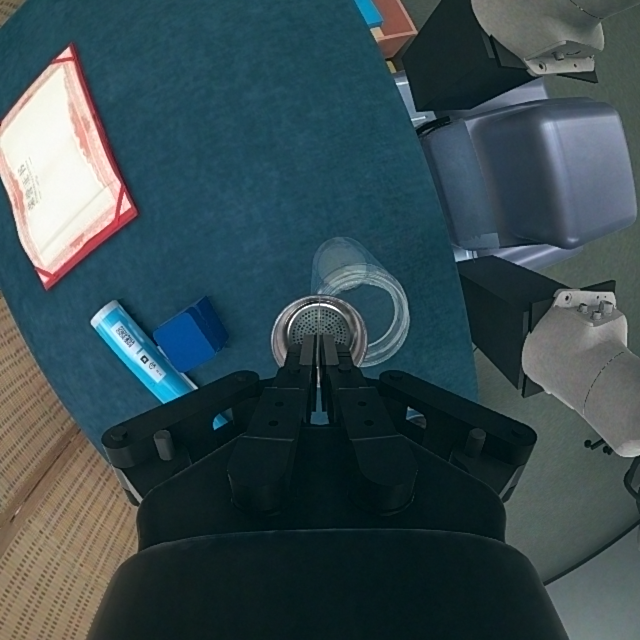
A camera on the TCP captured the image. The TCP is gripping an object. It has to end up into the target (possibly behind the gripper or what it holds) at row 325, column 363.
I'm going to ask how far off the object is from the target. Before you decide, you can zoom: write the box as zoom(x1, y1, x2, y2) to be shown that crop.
zoom(160, 190, 430, 460)
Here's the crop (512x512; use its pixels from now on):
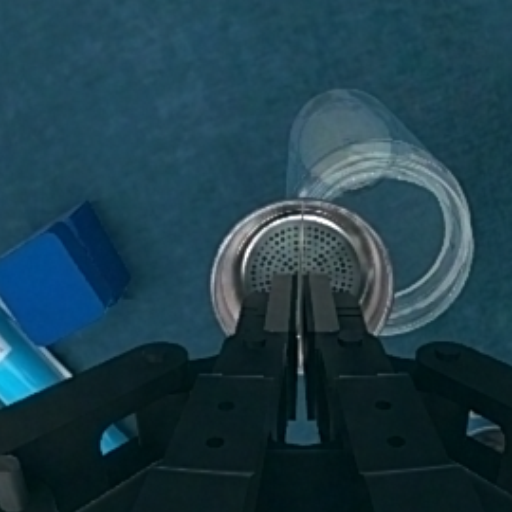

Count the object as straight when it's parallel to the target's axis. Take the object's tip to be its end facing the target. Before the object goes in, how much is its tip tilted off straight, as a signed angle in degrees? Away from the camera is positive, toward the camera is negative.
+8°

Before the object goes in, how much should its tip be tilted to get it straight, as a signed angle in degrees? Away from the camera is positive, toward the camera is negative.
-8°

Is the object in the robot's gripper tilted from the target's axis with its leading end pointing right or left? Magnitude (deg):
Left, 2°

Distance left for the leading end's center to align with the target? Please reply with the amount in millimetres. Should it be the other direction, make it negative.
-26.8

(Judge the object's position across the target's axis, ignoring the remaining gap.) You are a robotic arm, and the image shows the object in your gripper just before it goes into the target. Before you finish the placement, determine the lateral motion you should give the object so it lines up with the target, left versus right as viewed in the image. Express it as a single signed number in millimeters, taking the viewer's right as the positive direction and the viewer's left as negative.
+26.8 mm

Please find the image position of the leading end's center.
[302, 276]

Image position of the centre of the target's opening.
[386, 257]

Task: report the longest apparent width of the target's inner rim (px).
161 px

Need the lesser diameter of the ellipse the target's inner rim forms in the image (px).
146 px

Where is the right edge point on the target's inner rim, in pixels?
[464, 241]

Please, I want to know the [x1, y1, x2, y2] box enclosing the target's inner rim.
[305, 178, 463, 328]

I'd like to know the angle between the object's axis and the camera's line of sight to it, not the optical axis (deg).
16°

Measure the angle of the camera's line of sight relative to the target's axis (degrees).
24°

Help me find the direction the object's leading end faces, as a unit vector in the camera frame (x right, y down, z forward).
[-0.02, -0.22, 0.97]

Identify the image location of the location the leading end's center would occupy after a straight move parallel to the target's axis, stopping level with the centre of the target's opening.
[301, 260]
